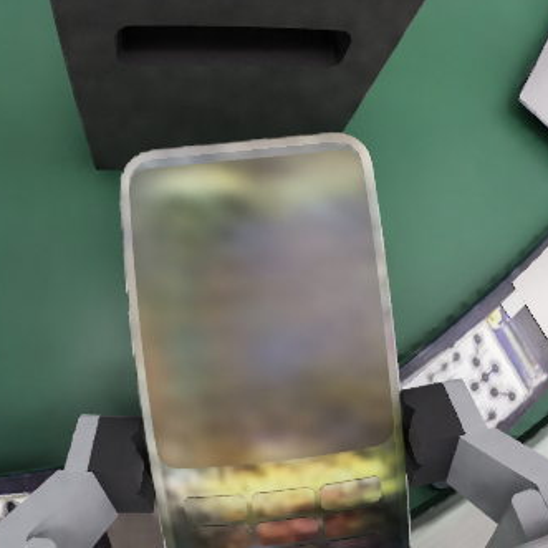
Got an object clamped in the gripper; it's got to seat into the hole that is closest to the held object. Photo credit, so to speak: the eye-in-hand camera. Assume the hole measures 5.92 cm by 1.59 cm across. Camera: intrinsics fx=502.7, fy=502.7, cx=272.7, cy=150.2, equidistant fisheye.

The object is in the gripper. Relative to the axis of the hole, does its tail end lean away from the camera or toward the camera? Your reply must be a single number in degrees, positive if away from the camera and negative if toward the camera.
+12

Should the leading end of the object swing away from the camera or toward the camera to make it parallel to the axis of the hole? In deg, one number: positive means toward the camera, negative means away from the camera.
-12

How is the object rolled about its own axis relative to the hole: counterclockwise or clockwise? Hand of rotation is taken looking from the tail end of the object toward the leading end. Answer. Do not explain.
Counterclockwise

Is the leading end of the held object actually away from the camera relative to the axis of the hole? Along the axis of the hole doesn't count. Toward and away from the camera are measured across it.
Yes

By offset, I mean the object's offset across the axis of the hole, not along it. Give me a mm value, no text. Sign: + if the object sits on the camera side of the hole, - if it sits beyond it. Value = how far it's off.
-2.5

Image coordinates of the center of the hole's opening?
(235, 47)

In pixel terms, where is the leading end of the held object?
(242, 144)

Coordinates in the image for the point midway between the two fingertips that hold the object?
(272, 419)

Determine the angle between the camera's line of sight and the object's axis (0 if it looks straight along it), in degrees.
75 degrees

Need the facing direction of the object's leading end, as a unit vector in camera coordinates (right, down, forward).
[-0.11, -0.97, 0.23]

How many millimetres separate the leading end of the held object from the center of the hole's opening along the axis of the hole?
25.8 mm

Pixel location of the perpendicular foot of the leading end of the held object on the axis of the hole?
(243, 139)

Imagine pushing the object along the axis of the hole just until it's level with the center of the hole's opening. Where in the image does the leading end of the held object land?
(234, 53)
